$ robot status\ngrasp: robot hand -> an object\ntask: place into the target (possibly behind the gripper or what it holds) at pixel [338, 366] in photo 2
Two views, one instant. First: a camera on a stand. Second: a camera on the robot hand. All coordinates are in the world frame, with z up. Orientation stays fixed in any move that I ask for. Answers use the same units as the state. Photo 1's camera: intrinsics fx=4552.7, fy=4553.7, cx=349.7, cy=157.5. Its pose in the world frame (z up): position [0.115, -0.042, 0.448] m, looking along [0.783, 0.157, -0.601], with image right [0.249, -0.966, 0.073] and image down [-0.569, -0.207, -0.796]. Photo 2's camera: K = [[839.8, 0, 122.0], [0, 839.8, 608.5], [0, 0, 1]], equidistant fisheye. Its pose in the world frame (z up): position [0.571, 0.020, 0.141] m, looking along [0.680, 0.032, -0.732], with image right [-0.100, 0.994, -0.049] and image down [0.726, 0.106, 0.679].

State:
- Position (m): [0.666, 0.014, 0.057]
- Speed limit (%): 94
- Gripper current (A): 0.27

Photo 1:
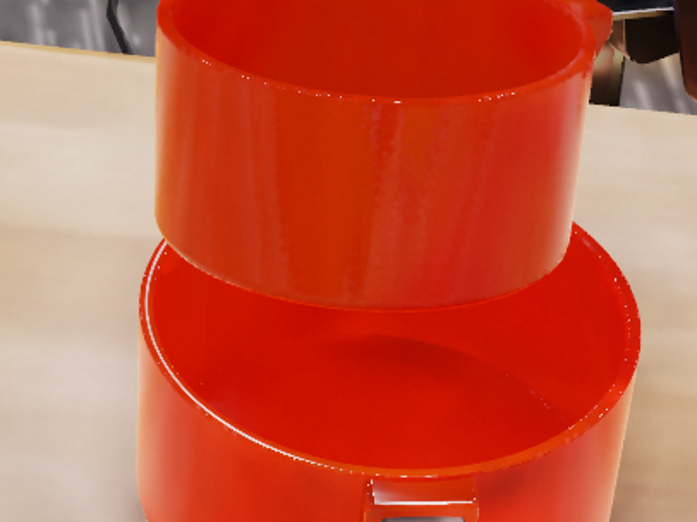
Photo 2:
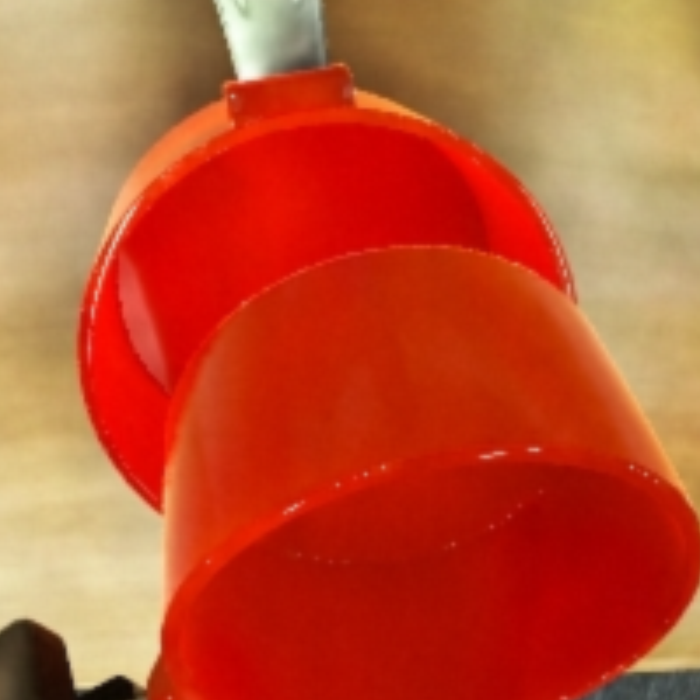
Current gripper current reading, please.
0.27 A
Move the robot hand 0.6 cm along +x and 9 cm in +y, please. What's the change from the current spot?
[0.006, 0.090, 0.000]
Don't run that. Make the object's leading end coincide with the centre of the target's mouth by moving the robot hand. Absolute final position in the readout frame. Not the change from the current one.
[0.664, 0.008, 0.046]
